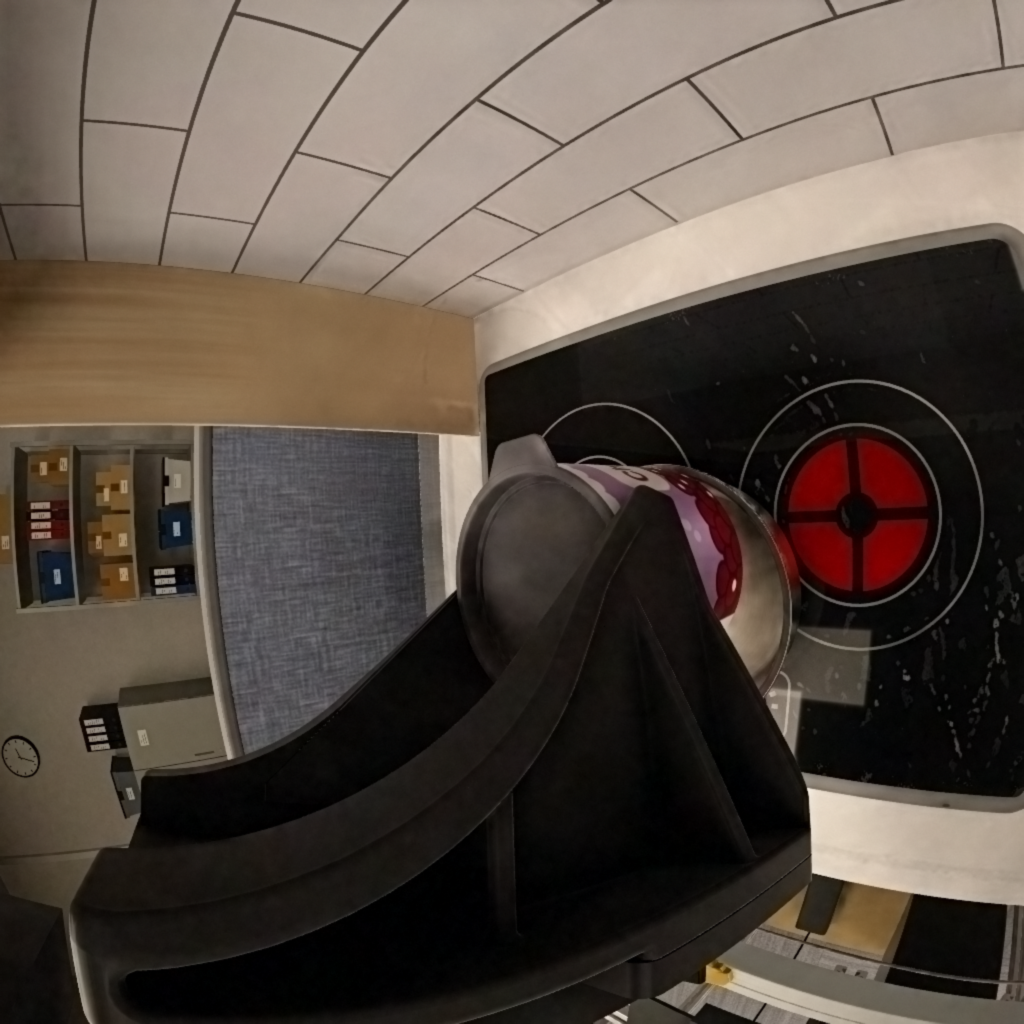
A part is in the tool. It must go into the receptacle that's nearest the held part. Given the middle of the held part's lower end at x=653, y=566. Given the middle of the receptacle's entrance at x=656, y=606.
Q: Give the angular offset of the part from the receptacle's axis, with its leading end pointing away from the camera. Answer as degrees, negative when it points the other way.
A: -0.5

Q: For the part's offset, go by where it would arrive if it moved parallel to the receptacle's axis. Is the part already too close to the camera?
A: Yes

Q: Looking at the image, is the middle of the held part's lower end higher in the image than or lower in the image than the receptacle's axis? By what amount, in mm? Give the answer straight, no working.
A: 13.3 mm higher

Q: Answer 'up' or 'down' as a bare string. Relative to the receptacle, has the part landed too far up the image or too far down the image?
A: up

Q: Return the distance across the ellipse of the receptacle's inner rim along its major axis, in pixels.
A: 264

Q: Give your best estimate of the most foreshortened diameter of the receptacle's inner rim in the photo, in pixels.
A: 221

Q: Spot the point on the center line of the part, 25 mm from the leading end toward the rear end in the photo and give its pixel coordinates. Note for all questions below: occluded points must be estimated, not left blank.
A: x=605, y=577

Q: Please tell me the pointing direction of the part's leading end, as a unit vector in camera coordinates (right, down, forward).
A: [0.75, -0.04, 0.66]

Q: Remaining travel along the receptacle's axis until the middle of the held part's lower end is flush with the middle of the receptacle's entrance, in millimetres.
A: 9.9 mm

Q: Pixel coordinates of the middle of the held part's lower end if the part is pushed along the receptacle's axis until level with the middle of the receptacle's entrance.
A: x=668, y=563

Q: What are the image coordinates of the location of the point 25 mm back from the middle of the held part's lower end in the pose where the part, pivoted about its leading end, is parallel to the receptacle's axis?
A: x=606, y=576
